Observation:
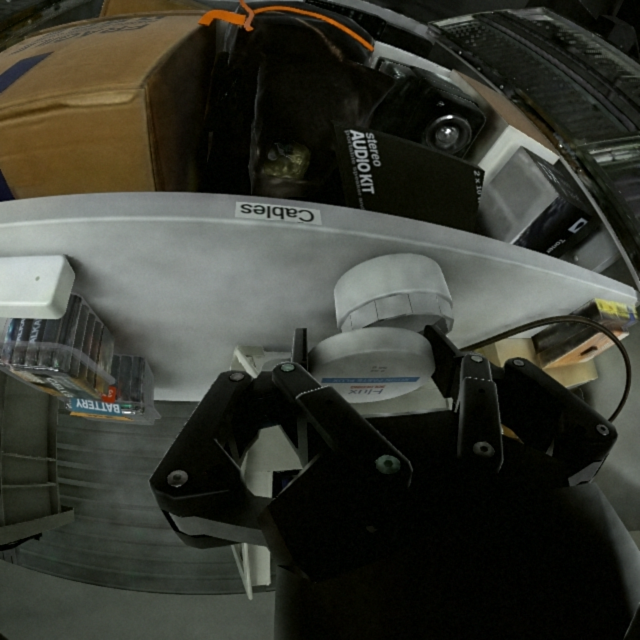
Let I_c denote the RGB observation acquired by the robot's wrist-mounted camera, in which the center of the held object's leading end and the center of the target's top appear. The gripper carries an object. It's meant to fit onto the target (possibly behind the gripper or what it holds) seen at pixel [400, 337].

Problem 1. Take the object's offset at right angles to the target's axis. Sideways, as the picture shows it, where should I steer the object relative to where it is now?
Further right
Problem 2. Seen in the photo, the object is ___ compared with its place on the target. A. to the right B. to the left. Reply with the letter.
B
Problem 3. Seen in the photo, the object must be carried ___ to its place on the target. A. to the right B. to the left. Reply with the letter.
A
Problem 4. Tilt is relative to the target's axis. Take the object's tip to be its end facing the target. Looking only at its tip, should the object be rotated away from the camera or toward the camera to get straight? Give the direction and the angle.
Toward the camera, 9°
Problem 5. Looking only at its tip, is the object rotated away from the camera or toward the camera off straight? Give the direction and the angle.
Away from the camera, 9°
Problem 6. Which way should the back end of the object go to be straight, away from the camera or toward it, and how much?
Away from the camera, 9 degrees.
